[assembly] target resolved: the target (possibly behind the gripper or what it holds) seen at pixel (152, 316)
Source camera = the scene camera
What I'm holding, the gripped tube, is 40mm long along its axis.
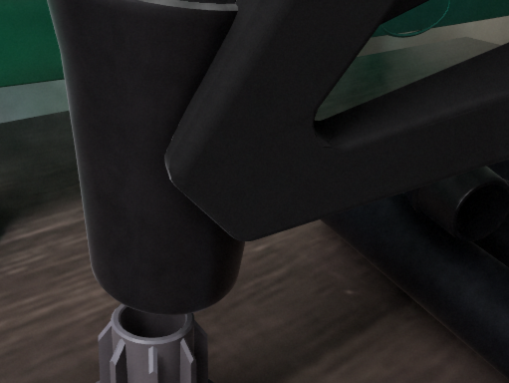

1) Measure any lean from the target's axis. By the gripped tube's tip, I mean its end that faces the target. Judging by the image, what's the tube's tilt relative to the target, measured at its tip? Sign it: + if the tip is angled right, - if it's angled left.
-2.7°
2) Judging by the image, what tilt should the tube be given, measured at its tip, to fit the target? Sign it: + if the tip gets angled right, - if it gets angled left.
2.7°
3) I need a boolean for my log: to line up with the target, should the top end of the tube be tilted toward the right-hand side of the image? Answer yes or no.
no
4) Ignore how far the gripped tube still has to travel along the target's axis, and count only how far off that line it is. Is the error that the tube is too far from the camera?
No
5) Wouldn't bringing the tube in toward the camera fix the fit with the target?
No
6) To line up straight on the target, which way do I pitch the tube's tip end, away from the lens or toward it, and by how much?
Toward the lens, 7.4°
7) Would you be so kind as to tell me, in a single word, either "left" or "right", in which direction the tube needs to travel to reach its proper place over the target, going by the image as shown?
left
